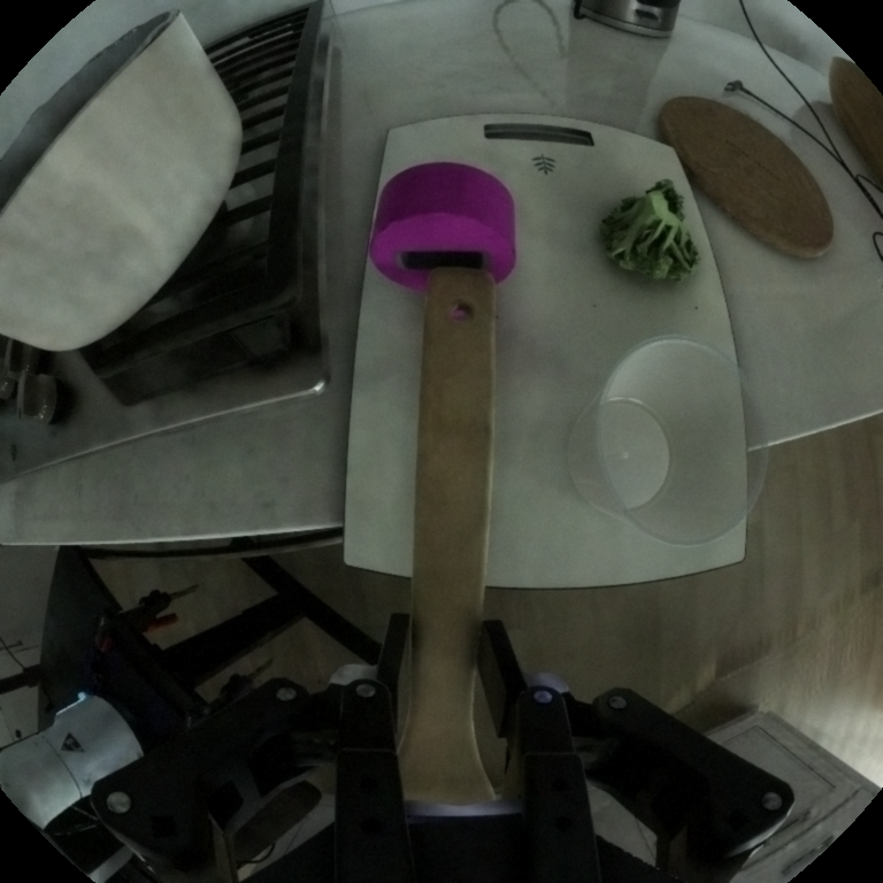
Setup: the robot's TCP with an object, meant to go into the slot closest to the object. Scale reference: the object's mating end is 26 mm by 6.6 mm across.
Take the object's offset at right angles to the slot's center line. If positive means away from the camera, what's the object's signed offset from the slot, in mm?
+3 mm

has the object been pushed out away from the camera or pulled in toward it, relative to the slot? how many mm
pushed out away from the camera, 3 mm

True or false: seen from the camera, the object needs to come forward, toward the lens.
True

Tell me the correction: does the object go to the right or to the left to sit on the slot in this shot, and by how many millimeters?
To the left, 8 millimeters

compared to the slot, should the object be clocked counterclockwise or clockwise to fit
counterclockwise

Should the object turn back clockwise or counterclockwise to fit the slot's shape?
counterclockwise

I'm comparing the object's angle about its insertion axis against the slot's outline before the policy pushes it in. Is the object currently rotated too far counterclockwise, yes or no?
No.
